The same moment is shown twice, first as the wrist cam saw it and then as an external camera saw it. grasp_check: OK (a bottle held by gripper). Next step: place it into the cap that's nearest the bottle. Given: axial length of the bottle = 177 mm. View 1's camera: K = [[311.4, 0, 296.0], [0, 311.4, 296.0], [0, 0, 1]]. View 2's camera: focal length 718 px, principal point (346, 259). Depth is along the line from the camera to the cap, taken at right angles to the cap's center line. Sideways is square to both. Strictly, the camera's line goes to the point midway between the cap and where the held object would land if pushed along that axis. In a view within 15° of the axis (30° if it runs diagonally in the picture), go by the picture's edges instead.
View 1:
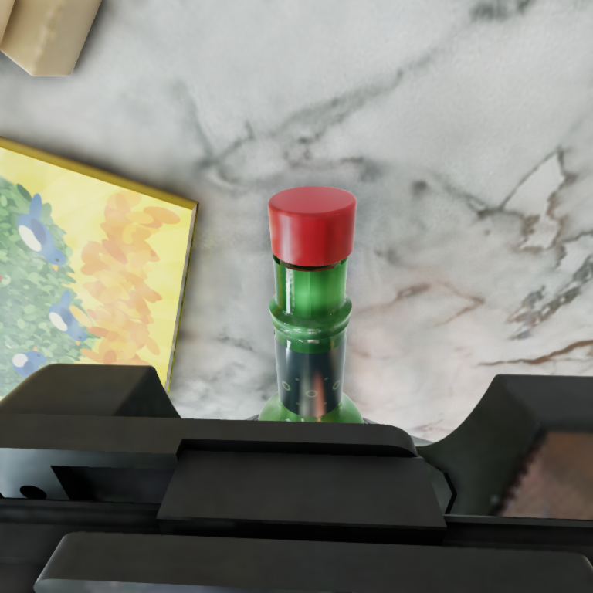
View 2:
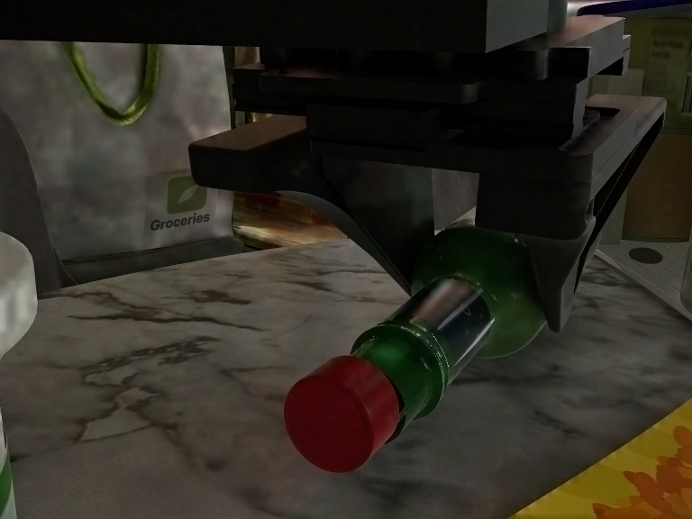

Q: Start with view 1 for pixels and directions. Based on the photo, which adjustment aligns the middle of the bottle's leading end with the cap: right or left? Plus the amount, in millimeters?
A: right, 0.6 mm
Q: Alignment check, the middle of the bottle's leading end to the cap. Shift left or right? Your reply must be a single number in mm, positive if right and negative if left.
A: 0.6
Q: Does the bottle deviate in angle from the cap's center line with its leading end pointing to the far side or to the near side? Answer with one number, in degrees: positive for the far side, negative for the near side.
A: 4
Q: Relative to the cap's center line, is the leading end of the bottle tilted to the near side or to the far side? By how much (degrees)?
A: far side, 4°
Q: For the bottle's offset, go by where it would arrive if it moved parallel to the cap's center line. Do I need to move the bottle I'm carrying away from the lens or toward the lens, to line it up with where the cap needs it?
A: I need to move it toward the lens.
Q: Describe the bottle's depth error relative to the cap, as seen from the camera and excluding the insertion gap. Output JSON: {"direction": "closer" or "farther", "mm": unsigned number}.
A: {"direction": "farther", "mm": 2.1}
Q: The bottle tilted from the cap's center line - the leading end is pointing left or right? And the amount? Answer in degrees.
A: right, 1°
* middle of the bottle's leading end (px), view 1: (310, 254)
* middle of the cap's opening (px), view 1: (312, 246)
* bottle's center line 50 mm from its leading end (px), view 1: (310, 375)
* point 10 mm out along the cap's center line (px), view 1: (312, 275)
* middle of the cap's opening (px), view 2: (354, 401)
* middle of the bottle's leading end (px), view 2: (364, 403)
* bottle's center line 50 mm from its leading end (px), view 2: (441, 327)
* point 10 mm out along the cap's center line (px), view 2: (373, 385)
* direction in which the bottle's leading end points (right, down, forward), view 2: [-0.49, 0.29, -0.82]
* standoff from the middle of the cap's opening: 3.9 mm
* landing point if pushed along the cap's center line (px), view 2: (356, 410)
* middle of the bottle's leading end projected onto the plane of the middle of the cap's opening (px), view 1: (310, 242)
